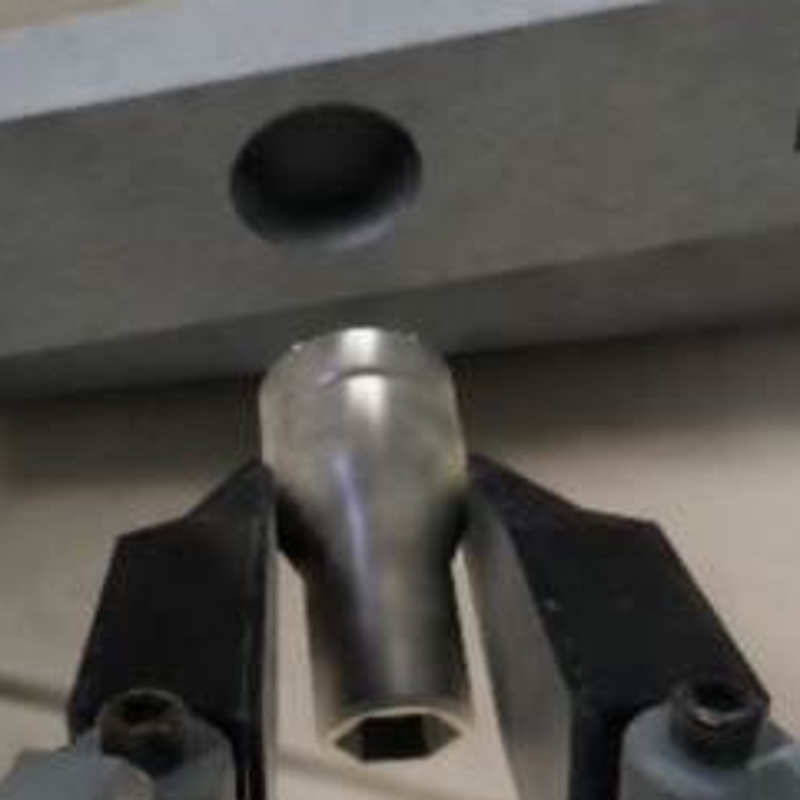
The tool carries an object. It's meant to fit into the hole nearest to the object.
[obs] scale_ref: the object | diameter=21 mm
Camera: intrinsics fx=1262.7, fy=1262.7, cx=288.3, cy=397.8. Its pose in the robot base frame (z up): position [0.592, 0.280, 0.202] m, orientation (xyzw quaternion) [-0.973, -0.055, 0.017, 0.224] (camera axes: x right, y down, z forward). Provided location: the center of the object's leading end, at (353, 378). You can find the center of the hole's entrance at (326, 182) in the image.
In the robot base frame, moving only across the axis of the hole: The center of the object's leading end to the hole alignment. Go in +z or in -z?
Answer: +z

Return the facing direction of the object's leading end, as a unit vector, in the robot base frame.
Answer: [-0.18, 0.96, -0.21]

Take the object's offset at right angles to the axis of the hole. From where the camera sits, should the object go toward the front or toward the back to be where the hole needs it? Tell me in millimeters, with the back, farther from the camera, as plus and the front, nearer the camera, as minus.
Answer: -3 mm

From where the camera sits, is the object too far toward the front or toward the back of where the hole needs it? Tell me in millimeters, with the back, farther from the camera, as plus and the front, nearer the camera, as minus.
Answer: +3 mm

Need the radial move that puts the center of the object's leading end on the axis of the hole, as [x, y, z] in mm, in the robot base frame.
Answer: [-0.5, 0.7, 3.4]

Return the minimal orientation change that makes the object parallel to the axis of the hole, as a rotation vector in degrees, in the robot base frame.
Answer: [-2, 0, 1]
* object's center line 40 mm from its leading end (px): (394, 717)
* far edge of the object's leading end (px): (361, 431)
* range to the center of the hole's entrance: 15.9 cm
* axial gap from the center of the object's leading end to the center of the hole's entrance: 29 mm
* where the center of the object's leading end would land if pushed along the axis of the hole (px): (329, 203)
